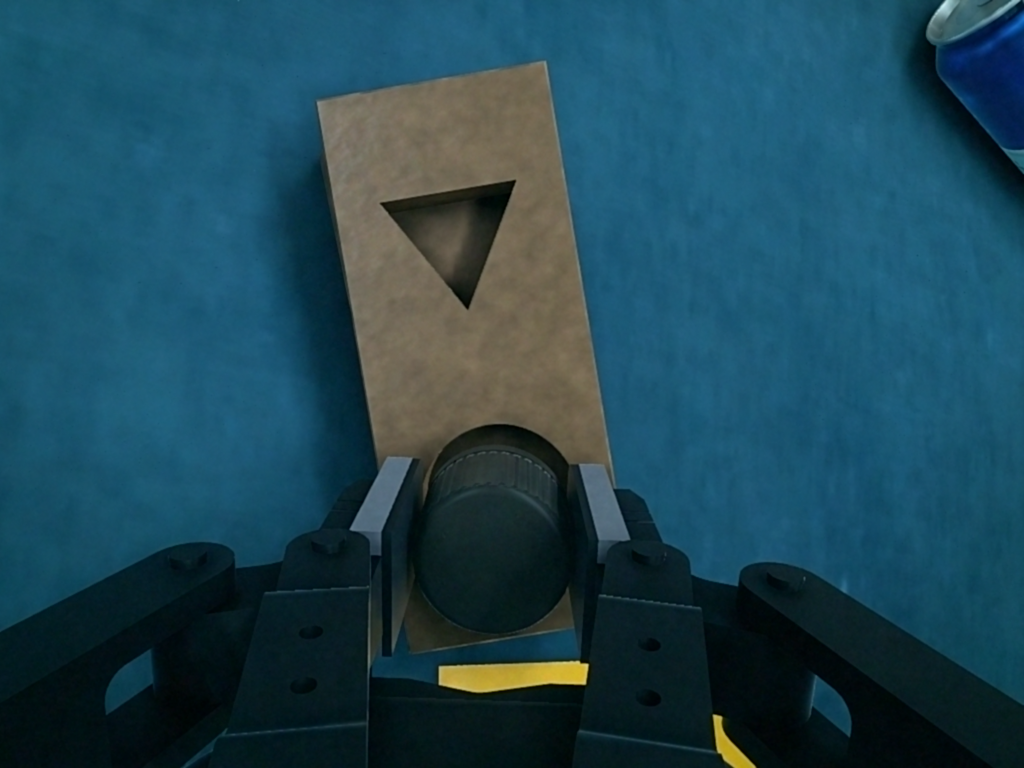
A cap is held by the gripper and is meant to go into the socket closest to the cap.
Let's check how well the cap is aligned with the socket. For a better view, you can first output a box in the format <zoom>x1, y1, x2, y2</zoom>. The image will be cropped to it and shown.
<zoom>380, 380, 670, 670</zoom>
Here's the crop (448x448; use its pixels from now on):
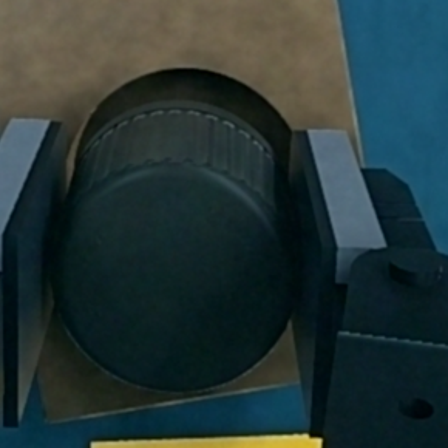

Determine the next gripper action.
Swing the cap's tail end 14 degrees up in the image, pivoting on its leading end. Then slide it straight in.
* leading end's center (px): (180, 210)
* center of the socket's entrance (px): (186, 196)
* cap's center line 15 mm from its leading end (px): (175, 265)
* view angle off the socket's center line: 10 degrees
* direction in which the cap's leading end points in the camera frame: [0.02, -0.27, 0.96]

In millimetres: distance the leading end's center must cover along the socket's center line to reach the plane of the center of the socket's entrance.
Can't tell exactly when looking along the axis: roughly 5 to 23 mm. A side view would settle it.
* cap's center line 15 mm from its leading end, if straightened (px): (176, 235)
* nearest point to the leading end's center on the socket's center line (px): (184, 211)
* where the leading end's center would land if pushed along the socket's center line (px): (182, 195)
